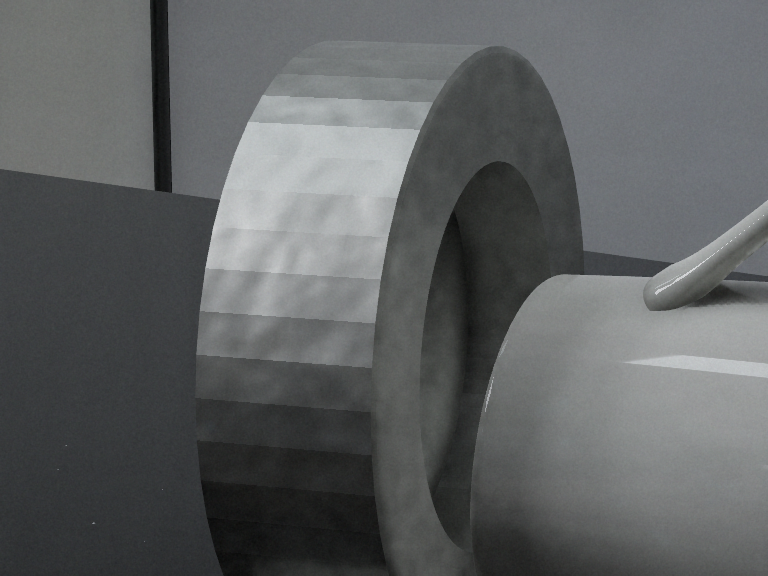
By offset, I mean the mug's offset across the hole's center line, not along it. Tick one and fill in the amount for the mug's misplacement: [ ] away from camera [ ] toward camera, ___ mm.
Toward camera, 6.1 mm

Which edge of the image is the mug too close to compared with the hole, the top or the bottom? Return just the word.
bottom

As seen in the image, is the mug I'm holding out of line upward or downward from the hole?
downward

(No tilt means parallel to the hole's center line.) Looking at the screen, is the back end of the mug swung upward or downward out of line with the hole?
downward

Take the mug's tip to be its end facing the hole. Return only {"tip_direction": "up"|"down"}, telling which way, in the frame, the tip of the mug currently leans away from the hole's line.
{"tip_direction": "up"}

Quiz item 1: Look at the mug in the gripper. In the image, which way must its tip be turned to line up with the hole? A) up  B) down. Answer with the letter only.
B

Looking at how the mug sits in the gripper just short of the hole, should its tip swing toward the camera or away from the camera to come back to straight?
Its tip should swing 2° toward the camera.

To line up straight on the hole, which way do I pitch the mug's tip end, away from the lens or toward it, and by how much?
Toward the lens, 2°
